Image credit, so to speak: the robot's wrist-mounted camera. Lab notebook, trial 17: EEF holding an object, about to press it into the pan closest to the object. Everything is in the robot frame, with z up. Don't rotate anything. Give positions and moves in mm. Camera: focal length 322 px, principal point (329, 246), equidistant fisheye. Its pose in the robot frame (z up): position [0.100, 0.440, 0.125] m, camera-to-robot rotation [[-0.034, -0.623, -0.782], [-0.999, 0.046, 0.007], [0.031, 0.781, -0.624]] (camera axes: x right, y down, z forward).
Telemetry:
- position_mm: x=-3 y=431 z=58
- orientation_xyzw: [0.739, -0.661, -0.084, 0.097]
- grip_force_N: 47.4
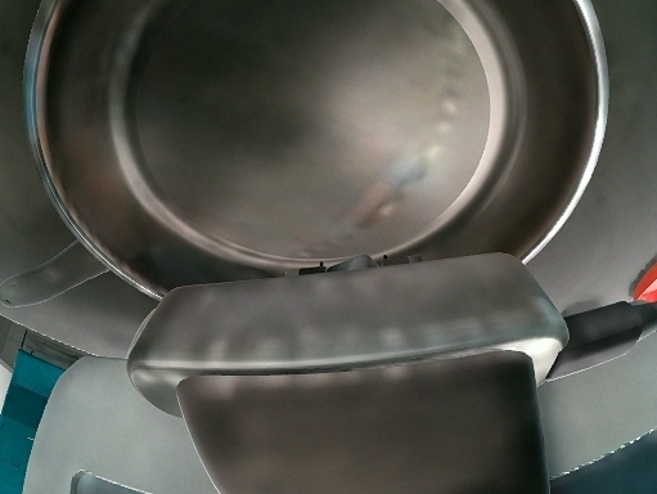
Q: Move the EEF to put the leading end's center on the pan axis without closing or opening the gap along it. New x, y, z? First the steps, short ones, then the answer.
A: Now at x=-3 y=431 z=58
Move by x=20 y=14 z=0
x: -3 + 20 = 17
y: 431 + 14 = 445
z: 58 + 0 = 58
Final answer: x=17 y=445 z=58
